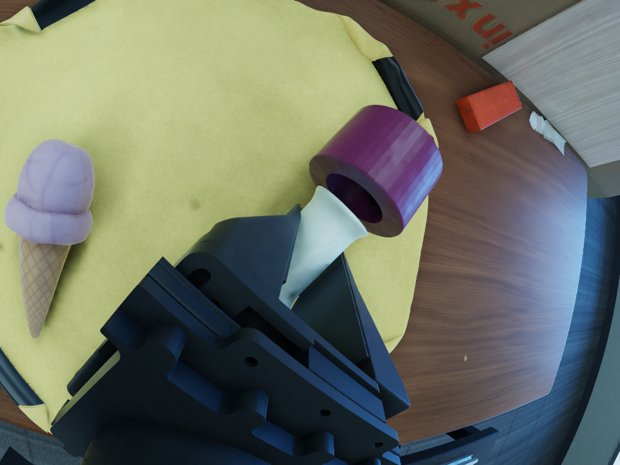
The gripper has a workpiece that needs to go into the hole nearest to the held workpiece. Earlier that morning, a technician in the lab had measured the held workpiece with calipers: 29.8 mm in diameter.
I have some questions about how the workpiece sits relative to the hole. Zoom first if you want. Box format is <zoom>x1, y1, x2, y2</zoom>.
<zoom>270, 130, 430, 290</zoom>
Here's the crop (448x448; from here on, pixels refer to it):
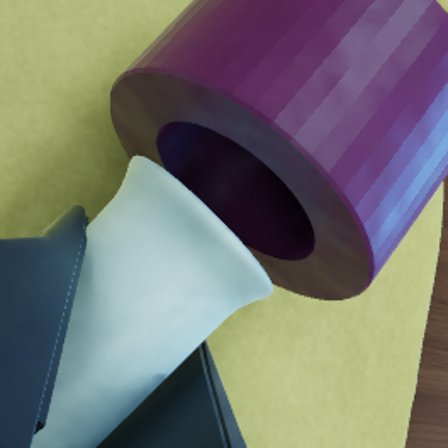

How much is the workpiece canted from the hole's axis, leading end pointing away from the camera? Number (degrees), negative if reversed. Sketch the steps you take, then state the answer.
If it were straight, the workpiece would be seen about 69° from end-on
It's seen about 83° from end-on
Its back end leans 83 - 69 = 14° further from the camera, so its leading end points nearer to the camera
So: -14

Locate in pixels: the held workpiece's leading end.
(206, 221)

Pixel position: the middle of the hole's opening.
(233, 193)

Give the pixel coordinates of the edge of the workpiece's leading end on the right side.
(274, 289)

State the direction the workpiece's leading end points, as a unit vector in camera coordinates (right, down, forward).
[0.70, -0.71, -0.01]

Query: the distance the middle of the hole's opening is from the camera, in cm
14.0 cm

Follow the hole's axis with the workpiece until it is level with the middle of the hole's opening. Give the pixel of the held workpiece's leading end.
(230, 192)
